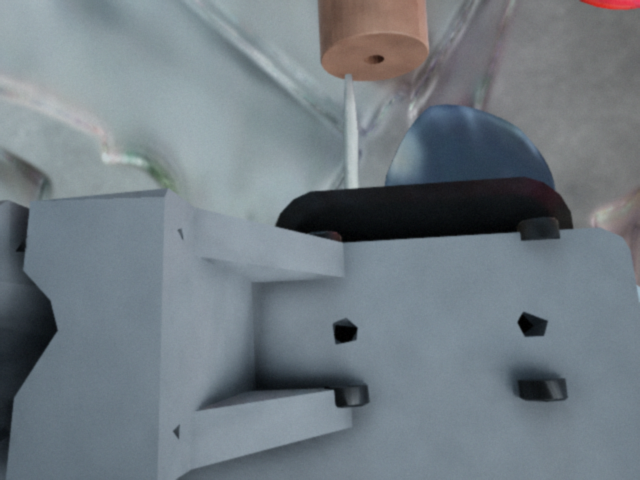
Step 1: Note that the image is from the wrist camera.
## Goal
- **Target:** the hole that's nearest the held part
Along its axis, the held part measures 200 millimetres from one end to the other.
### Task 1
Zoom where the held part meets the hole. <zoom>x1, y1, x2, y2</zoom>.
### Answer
<zoom>270, 20, 420, 170</zoom>
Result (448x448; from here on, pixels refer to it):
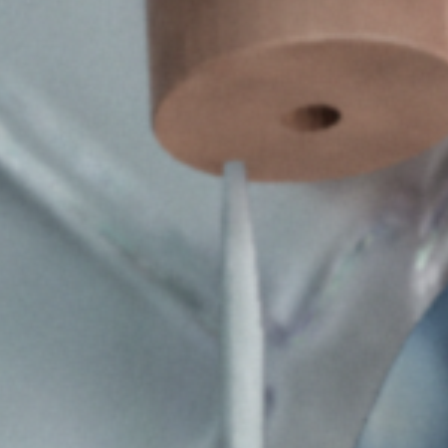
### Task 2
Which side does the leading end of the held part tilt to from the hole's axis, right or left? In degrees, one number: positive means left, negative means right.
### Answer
-1
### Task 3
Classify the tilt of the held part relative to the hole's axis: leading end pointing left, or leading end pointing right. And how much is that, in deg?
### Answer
right, 1 degree
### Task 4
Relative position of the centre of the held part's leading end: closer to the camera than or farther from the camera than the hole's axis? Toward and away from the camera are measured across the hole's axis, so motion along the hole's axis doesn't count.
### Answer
farther
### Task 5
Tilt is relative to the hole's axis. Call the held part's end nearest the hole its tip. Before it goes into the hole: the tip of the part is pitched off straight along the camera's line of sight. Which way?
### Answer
Away from the lens
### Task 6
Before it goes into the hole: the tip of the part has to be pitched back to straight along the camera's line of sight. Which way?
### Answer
Toward the lens
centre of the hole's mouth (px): [311, 118]
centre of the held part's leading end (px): [234, 165]
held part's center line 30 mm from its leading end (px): [241, 384]
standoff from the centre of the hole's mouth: 3.1 mm
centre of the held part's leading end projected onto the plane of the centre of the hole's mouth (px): [233, 143]
